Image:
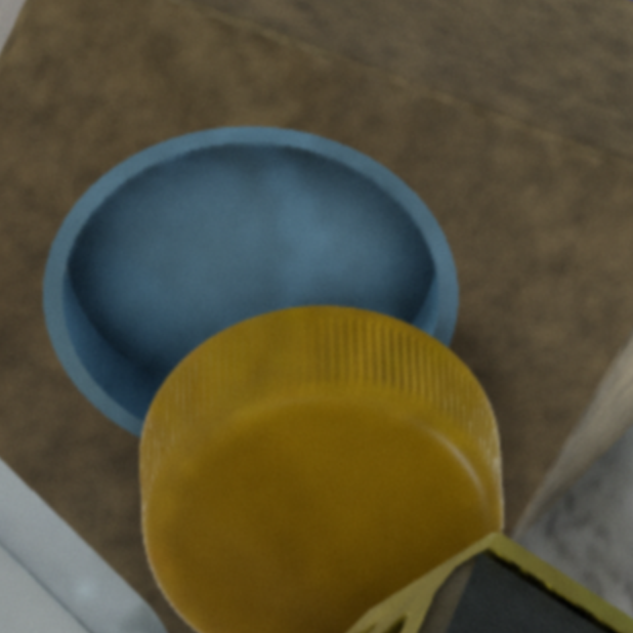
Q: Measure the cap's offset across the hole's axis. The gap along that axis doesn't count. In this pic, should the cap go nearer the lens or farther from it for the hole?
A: Nearer

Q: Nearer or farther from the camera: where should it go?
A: nearer

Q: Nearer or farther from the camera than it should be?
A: farther

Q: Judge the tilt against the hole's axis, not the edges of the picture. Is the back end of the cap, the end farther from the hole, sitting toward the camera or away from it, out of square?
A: Toward the camera

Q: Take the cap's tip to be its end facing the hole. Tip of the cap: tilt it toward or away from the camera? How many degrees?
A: Toward, 3.1°

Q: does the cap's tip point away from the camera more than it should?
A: yes

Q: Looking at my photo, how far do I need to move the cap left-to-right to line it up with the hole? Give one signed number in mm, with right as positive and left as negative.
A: -5.9 mm

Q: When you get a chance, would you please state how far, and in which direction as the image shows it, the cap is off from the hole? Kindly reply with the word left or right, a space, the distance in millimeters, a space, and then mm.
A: right 5.9 mm

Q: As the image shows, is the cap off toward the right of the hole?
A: Yes
